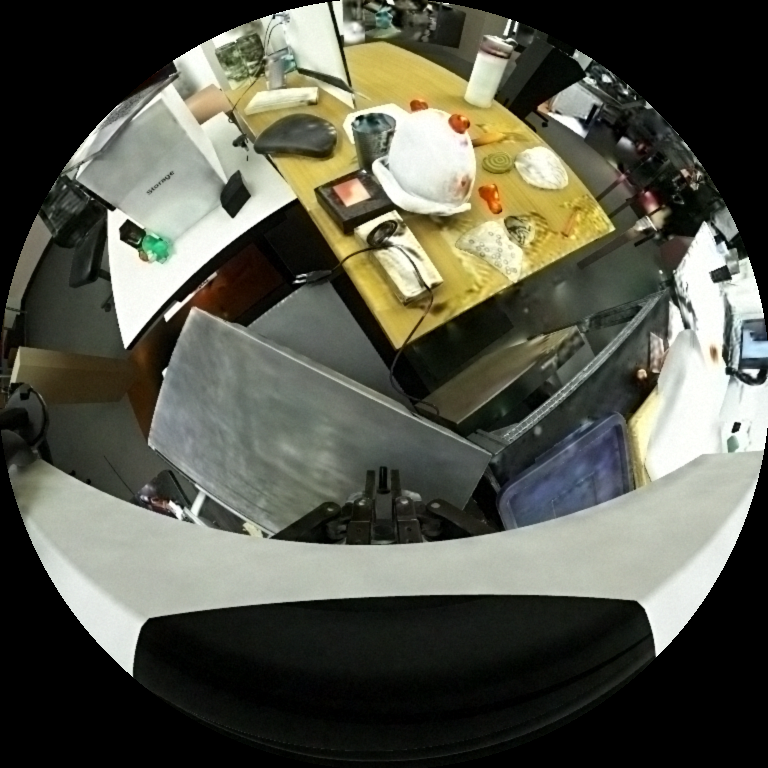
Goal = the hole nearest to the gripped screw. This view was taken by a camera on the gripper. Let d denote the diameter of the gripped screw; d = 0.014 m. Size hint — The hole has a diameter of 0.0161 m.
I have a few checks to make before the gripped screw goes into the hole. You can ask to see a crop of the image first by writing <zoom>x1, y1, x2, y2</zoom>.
<zoom>320, 450, 430, 560</zoom>
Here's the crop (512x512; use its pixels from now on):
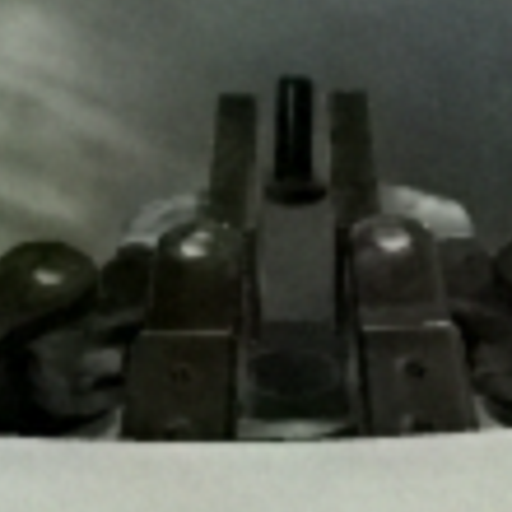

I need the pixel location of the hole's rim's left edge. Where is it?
(243, 370)

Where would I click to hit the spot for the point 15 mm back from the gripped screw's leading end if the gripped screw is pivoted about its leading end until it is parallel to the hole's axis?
(293, 119)

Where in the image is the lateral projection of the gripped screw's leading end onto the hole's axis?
(292, 197)

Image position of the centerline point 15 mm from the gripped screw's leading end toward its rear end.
(293, 116)

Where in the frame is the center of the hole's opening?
(289, 371)

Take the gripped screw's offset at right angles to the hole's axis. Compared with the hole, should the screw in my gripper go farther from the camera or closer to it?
It should go farther from the camera.

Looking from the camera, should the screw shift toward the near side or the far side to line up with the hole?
Far side

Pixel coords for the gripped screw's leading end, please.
(292, 203)

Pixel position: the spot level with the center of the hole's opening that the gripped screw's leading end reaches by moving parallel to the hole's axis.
(289, 379)

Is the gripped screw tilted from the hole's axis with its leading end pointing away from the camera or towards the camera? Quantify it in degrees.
6° towards

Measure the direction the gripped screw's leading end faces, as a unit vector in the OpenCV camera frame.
[-0.02, 0.99, -0.12]

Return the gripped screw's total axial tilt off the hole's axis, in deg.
6
